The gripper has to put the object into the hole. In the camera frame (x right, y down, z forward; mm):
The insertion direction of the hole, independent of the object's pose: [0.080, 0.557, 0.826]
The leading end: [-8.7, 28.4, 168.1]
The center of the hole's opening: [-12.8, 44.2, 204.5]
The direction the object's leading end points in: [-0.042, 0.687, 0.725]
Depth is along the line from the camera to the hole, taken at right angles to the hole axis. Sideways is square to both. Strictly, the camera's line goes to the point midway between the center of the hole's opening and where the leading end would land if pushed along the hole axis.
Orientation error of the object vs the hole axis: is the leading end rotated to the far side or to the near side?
near side
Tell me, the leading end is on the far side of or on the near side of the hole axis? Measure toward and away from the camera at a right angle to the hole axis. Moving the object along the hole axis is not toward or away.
near side
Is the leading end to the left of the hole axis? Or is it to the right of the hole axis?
right
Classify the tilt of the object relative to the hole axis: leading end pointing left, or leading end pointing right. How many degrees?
left, 9.6 degrees
